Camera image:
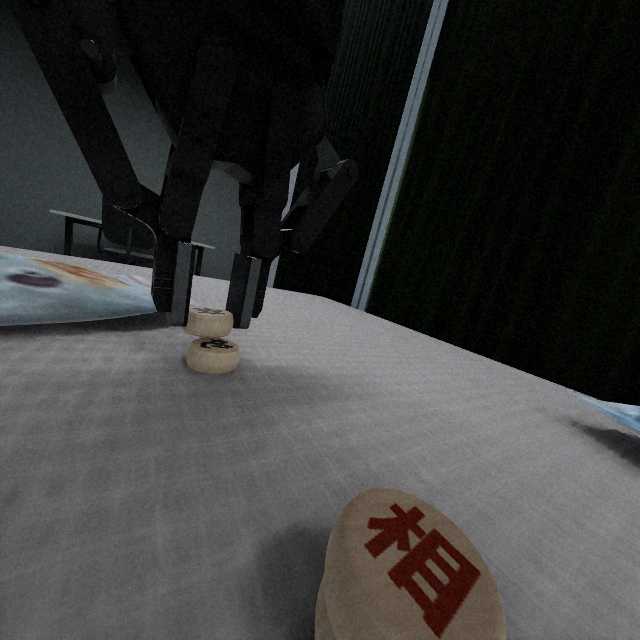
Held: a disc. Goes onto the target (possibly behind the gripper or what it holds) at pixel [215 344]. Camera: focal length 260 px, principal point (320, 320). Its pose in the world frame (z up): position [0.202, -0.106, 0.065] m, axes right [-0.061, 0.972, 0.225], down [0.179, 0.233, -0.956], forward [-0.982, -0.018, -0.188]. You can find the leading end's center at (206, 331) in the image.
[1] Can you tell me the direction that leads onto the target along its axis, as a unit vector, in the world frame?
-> [0.00, 0.00, -1.00]

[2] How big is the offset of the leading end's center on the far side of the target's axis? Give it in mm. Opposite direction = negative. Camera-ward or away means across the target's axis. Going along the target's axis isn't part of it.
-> 7.6

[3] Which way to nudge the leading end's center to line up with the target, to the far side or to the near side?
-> Near side

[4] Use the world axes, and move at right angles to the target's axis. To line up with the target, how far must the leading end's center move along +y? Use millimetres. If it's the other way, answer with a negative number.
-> 7.7
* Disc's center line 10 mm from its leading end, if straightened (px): (209, 312)

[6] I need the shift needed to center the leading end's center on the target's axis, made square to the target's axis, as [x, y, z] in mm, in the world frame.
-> [5.0, 7.7, 0.0]

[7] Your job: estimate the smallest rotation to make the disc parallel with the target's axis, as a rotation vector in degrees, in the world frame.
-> [-1, 0, 0]
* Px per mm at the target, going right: 2.2
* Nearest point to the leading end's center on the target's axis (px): (216, 337)
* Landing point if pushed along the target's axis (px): (205, 338)
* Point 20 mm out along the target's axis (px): (221, 305)

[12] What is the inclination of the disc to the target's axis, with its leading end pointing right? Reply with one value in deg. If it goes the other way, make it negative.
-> 1
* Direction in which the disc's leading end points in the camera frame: [-0.21, 0.96, 0.18]
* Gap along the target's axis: 3.9 mm
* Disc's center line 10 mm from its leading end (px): (209, 312)
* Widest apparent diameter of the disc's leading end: 50 px
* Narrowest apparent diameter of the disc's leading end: 13 px
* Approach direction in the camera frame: [-0.23, 0.96, 0.19]
